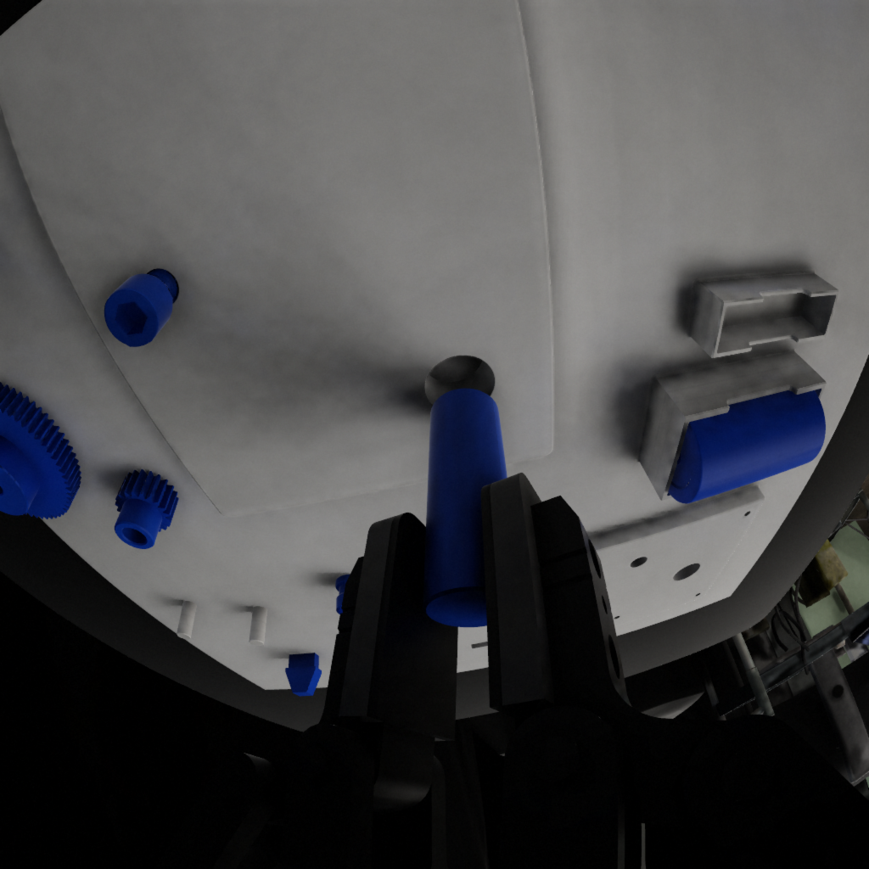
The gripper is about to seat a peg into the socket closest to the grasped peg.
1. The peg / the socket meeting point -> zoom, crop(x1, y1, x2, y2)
crop(230, 240, 640, 650)
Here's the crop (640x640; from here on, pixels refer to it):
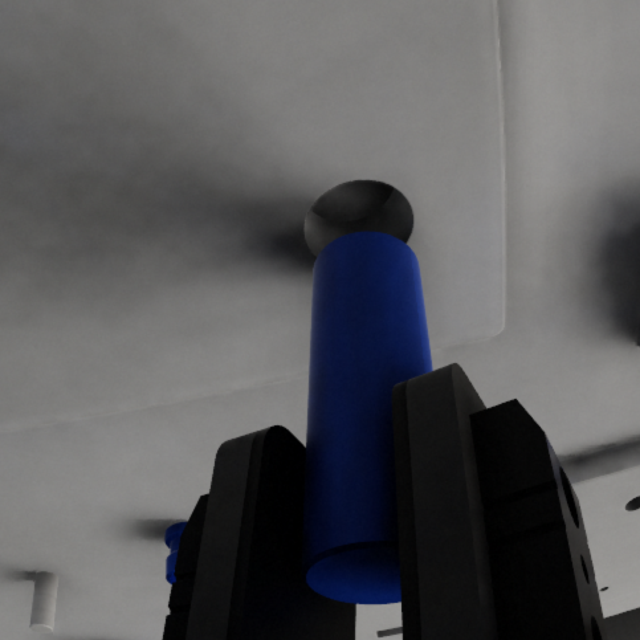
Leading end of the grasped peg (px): (366, 271)
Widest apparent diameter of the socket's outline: 109 px
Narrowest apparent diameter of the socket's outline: 87 px
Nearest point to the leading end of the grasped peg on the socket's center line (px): (365, 250)
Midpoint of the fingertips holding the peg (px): (372, 497)
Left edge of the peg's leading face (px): (314, 280)
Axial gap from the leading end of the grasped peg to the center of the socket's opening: 5.8 mm
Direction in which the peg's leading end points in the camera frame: [0.02, -0.69, 0.73]
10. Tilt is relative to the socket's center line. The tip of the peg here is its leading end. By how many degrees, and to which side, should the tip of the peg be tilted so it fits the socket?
7° to the left
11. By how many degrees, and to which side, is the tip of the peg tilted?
7° to the right
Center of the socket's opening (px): (359, 227)
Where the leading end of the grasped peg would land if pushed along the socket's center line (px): (360, 248)
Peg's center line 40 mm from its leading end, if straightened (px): (420, 498)
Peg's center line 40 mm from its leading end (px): (375, 506)
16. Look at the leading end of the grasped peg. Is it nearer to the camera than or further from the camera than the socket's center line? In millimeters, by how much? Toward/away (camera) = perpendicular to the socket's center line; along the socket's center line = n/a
Further, 4.1 mm
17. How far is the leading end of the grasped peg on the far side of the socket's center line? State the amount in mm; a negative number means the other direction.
4.1
